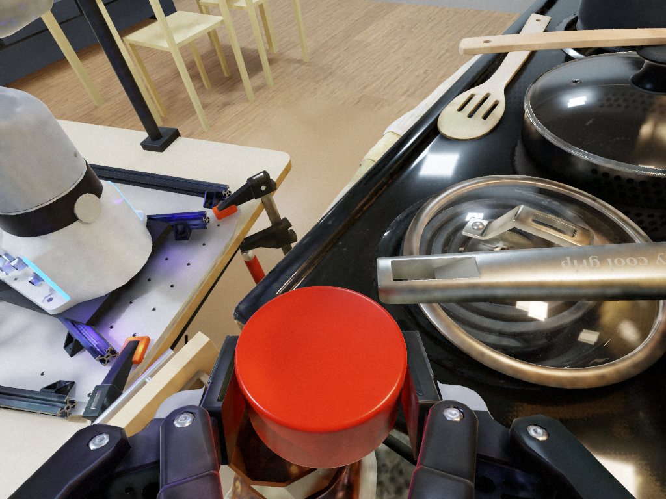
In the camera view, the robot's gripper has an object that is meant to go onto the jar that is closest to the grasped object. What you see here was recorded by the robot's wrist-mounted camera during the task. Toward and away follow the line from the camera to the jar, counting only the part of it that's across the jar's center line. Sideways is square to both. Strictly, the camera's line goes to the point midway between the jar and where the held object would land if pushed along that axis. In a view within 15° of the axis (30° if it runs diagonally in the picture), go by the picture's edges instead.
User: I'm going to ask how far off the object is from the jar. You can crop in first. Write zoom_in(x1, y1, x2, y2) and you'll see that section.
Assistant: zoom_in(160, 159, 500, 499)
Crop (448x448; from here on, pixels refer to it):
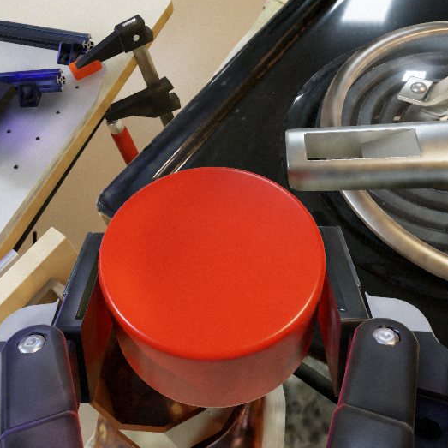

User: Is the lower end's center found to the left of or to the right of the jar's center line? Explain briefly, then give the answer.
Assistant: Lower end at x=215, y=305, jar at x=156, y=340
Gap along the axis ≈ 14.9 mm
Pushed straight on, it lands at x=223, y=325
Its miss has a component of 66.0 px to the right
Scale that way ≈ 3.46 px/mm
Offset = 66.0 / 3.46 = 19.1 mm
=> Right

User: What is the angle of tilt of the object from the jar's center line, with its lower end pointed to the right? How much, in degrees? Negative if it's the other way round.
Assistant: -9
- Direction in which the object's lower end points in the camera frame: [0.01, 0.73, 0.68]
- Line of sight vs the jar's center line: 24°
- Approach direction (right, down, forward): [0.14, 0.66, 0.74]
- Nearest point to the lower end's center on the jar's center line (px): x=144, y=321
